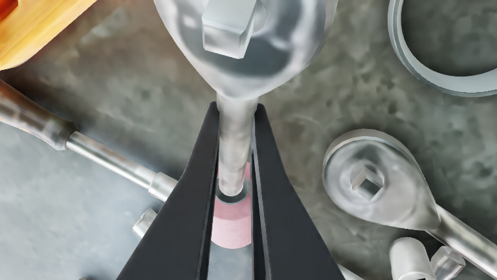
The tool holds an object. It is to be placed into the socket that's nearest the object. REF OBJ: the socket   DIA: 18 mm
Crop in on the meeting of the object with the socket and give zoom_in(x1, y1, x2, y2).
zoom_in(170, 130, 270, 230)
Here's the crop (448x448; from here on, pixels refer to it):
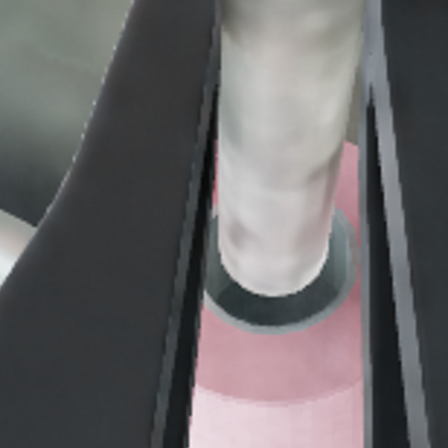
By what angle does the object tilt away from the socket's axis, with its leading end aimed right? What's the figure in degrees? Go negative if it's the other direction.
-3
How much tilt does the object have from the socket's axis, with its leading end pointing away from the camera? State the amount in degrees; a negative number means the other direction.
10
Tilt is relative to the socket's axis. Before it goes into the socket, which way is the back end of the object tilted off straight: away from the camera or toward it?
The back end is tilted 10° toward the camera.
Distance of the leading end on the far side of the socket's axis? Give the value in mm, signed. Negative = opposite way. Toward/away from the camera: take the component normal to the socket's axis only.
-0.3
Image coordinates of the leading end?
(273, 248)
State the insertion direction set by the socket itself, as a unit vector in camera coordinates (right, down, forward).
[0.00, 0.58, 0.81]
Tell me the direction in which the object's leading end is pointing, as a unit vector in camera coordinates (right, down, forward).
[-0.07, 0.43, 0.90]
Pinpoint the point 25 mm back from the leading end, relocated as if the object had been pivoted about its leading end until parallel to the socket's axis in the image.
(265, 131)
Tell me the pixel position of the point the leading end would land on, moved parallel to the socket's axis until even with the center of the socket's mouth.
(274, 259)
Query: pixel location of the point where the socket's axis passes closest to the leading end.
(273, 245)
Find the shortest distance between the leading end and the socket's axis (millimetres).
0.3
